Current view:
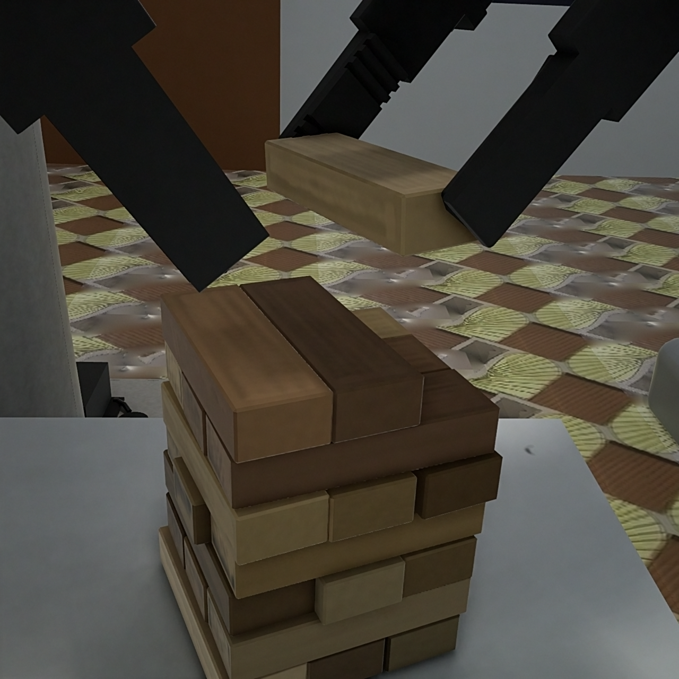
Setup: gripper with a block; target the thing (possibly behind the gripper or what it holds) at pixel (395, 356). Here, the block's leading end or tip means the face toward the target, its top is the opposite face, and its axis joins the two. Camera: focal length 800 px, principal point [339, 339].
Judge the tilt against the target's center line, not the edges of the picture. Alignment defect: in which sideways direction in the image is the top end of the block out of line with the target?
Left
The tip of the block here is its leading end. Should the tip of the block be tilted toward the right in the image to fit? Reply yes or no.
no
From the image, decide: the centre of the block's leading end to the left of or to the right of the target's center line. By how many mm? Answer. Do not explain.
Left, 10.0 mm
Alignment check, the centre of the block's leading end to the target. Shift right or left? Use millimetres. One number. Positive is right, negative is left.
10.0
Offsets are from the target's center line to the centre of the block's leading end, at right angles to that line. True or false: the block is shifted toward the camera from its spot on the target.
True
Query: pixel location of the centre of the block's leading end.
[364, 212]
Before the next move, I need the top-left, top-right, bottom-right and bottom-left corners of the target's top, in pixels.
[339, 345], [413, 333], [454, 367], [375, 382]
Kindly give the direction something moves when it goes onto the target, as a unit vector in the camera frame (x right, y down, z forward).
[-0.03, 0.90, 0.42]
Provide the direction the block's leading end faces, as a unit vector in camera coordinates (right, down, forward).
[0.01, 0.91, 0.42]
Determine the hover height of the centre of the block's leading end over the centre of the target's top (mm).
39.8 mm
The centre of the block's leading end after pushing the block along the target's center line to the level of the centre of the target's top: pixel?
[357, 358]
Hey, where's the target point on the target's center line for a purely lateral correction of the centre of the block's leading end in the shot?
[405, 211]
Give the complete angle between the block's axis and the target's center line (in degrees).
3°
